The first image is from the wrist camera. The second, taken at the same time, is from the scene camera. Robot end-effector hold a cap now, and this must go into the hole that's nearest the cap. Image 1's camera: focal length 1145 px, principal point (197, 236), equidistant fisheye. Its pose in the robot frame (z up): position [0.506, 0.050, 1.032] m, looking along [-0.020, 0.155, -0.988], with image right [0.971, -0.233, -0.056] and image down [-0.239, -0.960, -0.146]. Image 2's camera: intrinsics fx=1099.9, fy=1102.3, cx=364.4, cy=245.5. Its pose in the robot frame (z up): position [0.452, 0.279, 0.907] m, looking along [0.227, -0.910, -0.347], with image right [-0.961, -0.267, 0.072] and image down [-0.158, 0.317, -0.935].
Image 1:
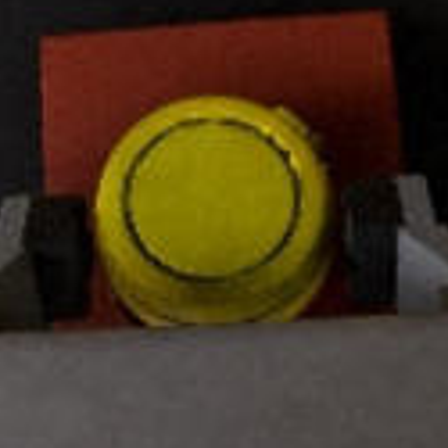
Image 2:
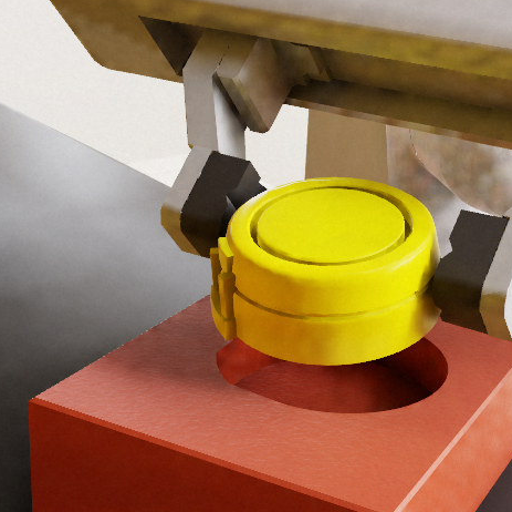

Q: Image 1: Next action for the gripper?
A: Swing the cap's top 11° toward the bottom of the picture, pivoting on its leading end. Shift the cap 2.1 mm left. Then slide it straight in.
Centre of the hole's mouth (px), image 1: (213, 237)
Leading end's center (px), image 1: (221, 228)
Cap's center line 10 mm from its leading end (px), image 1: (218, 208)
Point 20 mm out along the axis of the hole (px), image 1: (208, 221)
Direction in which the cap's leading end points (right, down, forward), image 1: [0.07, 0.34, 0.94]
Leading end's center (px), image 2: (327, 302)
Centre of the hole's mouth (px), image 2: (332, 359)
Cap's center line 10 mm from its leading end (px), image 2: (326, 259)
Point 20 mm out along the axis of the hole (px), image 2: (339, 267)
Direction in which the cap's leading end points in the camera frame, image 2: [0.01, 0.86, 0.51]
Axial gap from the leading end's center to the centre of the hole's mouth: 12.0 mm
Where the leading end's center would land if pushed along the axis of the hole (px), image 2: (324, 356)
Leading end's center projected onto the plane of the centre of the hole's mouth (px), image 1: (223, 237)
